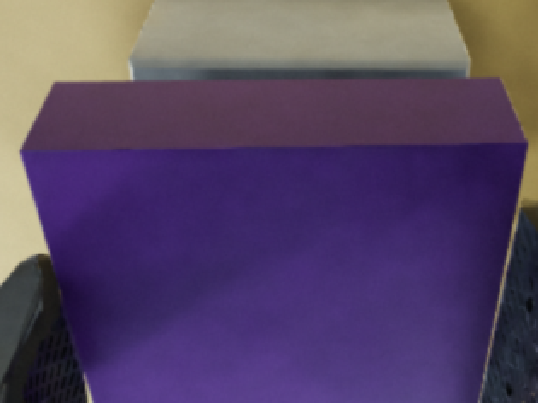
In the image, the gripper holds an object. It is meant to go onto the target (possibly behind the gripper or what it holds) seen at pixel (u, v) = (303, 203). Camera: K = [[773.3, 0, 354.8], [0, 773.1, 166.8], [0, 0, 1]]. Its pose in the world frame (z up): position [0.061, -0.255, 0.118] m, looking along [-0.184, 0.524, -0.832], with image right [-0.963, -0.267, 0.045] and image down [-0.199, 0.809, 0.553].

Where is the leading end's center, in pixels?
(287, 244)
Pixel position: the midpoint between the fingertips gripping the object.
(289, 253)
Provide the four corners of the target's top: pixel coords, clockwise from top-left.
(126, 64), (471, 65), (441, 313), (164, 317)
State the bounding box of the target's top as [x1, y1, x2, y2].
[126, 64, 471, 317]
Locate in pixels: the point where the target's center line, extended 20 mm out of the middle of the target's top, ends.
(301, 275)
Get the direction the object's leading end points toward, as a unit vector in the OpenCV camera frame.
[-0.06, -0.60, 0.80]
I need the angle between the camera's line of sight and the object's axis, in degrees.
42.4°
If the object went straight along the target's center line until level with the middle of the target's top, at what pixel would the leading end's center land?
(289, 200)
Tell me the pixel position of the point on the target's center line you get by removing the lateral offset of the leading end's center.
(302, 247)
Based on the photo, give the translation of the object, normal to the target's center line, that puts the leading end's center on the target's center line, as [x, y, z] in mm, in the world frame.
[-2.6, 0.3, 0.0]
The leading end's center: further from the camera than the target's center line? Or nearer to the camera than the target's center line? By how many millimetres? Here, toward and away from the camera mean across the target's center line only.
Nearer, 0.8 mm
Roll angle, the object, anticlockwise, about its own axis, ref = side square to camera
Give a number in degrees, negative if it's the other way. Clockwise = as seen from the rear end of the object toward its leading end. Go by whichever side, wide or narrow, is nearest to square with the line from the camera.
2.4
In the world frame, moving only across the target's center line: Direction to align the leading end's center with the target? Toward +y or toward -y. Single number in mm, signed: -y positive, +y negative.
-0.3
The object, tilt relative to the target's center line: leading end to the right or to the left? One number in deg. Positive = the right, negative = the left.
-1.0
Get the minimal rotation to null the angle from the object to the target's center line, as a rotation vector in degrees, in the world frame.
[3, 2, 0]
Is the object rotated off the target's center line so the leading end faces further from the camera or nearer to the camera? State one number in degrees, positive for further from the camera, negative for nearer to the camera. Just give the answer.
-3.2
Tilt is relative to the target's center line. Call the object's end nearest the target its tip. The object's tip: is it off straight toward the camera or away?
Toward, by 3.2°.
